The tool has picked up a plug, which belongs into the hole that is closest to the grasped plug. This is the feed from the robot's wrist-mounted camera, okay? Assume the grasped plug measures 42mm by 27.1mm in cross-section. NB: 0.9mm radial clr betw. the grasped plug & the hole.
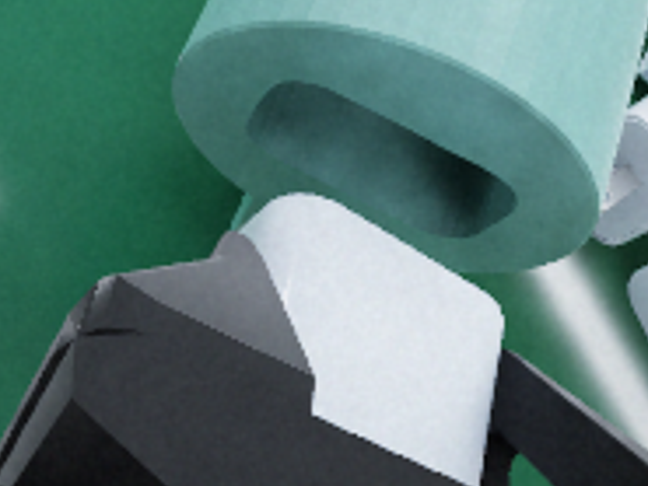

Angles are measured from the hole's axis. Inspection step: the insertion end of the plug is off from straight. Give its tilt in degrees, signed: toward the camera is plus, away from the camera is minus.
-16.4°
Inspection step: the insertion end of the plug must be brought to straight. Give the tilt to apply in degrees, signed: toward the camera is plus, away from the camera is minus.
16.4°
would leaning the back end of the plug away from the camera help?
yes
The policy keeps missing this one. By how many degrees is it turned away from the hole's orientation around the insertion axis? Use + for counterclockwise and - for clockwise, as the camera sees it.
-7.2°
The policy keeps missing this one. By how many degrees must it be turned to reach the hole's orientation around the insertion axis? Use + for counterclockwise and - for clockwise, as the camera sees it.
7.2°
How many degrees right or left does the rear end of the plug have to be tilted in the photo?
4.7° left.
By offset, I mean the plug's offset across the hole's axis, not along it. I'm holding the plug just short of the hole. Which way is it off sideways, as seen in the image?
Right.
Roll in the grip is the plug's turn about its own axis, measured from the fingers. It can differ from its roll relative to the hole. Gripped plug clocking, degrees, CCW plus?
-5.2°
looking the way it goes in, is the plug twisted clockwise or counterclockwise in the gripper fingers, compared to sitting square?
clockwise
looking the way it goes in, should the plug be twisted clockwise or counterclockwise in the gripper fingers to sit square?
counterclockwise
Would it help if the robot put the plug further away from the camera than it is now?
Yes
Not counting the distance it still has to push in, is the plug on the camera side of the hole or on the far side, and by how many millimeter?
On the camera side, 2.0 mm.
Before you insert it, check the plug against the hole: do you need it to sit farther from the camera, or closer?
Farther
